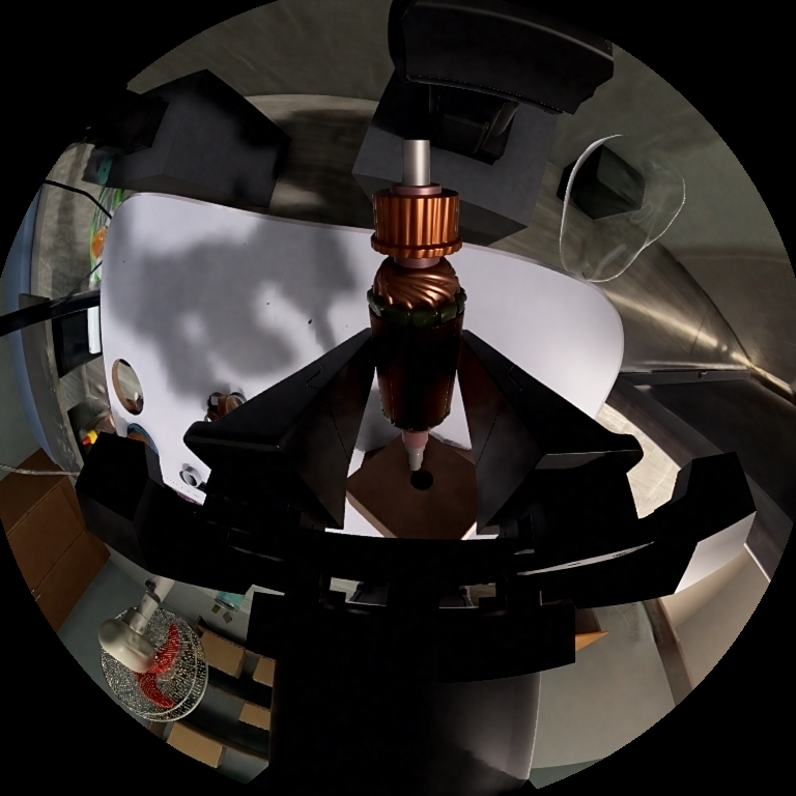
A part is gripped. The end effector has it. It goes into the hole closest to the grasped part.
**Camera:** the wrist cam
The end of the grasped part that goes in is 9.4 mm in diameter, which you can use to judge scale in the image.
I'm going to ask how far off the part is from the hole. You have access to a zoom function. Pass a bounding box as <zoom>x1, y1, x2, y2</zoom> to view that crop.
<zoom>350, 400, 460, 510</zoom>
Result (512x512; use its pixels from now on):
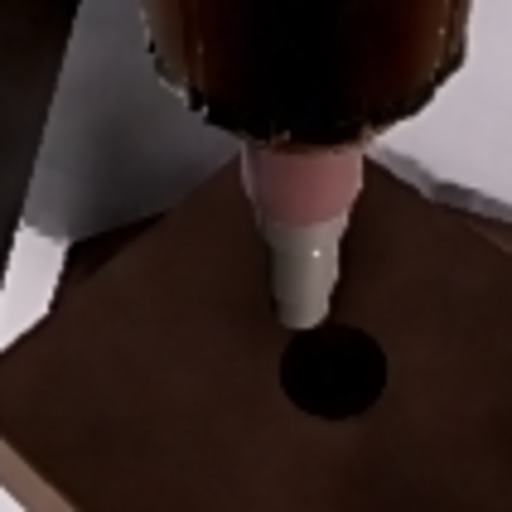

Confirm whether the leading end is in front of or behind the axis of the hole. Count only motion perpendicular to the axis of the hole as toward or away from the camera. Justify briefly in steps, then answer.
Leading end at (299, 306), hole at (333, 370)
Gap along the axis ≈ 3.2 mm
Pushed straight in, it lands at (299, 317)
Its miss has a component of 52.3 px away from the viewer
Scale that way ≈ 6.26 px/mm
Offset = 52.3 / 6.26 = 8.4 mm
=> behind

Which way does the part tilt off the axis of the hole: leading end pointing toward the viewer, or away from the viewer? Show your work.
If it were straight, the part would be seen about 31° from end-on
It's seen about 27° from end-on
Its tail end leans 31 - 27 = 4° toward the viewer, so its leading end points away from the viewer
=> away

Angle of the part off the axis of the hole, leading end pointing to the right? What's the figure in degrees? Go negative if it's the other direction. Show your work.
Leading end at (299, 306)
50 mm back along its center line: (304, 92)
If it were straight, that would be at (294, 64)
The difference has a component of 10.1 px to the right
At about 9.34 px/mm, that's 10.1 / 9.34 = 1.1 mm
Its tail end leans asin(1.1 / 50) = 1° that way, so its leading end points to the left
=> -1
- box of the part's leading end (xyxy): [270, 280, 328, 331]
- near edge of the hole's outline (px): (333, 418)
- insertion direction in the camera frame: [0.06, 0.71, 0.71]
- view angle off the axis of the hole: 29°
